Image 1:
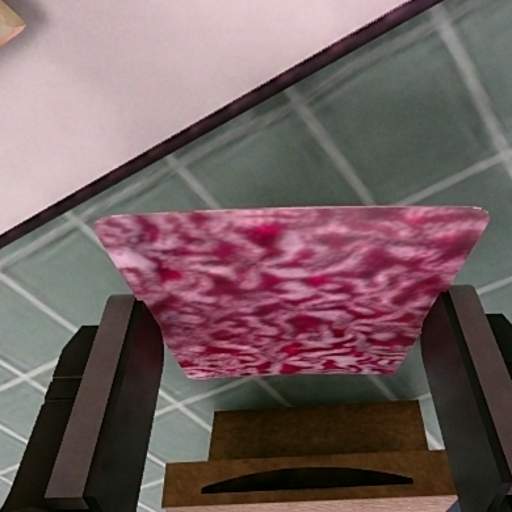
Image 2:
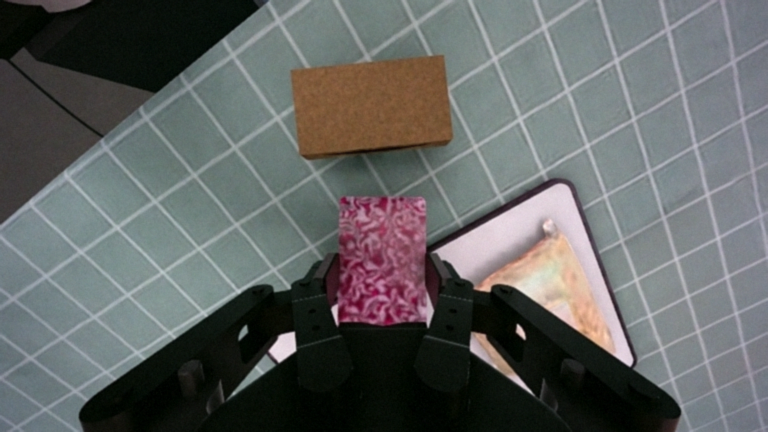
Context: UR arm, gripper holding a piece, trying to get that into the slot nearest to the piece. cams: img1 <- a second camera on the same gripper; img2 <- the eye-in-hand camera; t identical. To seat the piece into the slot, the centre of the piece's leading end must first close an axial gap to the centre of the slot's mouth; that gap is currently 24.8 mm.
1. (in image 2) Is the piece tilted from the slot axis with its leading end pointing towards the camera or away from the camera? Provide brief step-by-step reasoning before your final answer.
If it were straight, the piece would be seen about 85° from end-on
It's seen about 81° from end-on
Its back end leans 85 - 81 = 4° towards the camera, so its leading end points away from the camera
So: Away

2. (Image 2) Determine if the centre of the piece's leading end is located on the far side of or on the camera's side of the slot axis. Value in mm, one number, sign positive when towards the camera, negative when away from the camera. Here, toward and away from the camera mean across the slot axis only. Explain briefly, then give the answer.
Leading end at (382, 196), slot at (377, 150)
Gap along the axis ≈ 24.8 mm
Pushed straight in, it lands at (378, 159)
Its miss has a component of 9.2 px away from the camera
Scale that way ≈ 0.43 px/mm
Offset = 9.2 / 0.43 = 21.4 mm
So: -21.4

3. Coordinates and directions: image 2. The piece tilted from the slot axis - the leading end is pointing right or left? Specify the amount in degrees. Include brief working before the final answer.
Leading end at (382, 196)
50 mm back along its center line: (382, 273)
If it were straight, that would be at (390, 272)
The difference has a component of 8.5 px left
At about 1.54 px/mm, that's 8.5 / 1.54 = 5.5 mm
Its back end leans asin(5.5 / 50) = 6° that way, so its leading end points right
So: Right, 6 degrees
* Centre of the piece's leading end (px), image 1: (291, 375)
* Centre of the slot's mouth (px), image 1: (305, 477)
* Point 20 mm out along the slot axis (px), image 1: (297, 464)
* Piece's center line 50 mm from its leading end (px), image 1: (292, 307)
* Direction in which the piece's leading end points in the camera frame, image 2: [0.00, -1.00, 0.09]
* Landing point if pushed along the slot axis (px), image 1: (300, 401)

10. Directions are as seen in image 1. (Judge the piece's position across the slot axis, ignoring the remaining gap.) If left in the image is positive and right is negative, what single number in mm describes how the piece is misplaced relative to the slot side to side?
+0.9 mm

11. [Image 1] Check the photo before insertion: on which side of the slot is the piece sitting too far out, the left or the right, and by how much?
The left, 0.9 mm
